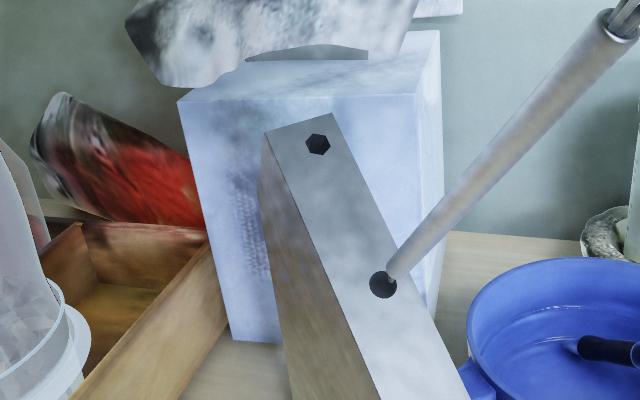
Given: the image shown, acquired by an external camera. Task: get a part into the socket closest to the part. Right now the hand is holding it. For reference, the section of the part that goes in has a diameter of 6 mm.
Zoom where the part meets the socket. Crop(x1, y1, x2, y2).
crop(360, 210, 460, 310)
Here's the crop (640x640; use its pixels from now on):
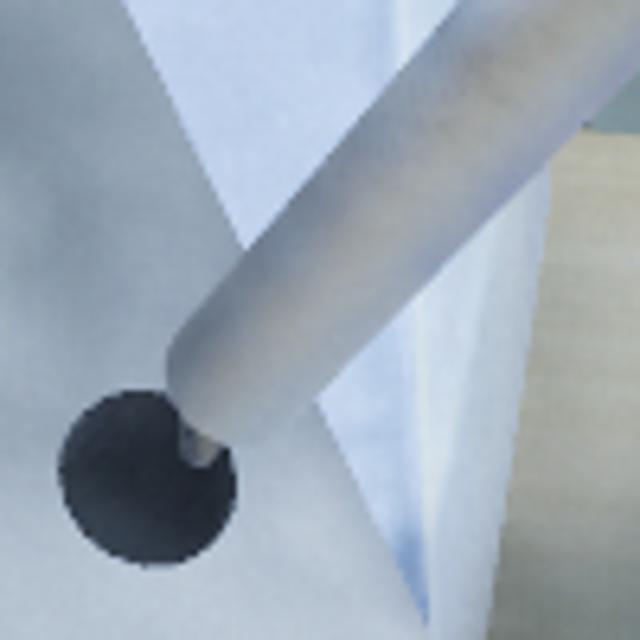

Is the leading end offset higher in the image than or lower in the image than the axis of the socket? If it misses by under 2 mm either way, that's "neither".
neither

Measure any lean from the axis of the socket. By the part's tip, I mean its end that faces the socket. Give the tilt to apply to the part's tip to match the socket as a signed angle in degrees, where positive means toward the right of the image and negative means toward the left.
+3°

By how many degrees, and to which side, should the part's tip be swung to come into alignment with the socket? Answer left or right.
3 degrees, right

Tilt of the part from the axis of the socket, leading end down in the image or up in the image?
Down

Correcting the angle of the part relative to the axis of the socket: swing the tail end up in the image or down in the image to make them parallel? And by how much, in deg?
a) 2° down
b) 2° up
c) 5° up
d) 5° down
a

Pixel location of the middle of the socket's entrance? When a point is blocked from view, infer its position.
[148, 477]

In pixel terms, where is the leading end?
[194, 420]

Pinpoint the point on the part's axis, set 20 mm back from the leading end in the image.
[349, 251]

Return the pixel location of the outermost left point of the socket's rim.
[58, 474]

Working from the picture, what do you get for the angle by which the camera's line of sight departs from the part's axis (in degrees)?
26

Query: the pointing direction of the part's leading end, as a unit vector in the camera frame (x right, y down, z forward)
[-0.19, 0.43, 0.88]

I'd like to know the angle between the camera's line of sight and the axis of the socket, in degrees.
21

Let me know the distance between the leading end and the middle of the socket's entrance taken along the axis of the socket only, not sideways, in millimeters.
8.3

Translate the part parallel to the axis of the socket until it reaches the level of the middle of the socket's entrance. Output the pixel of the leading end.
[148, 474]

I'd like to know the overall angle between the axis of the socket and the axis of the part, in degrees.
3
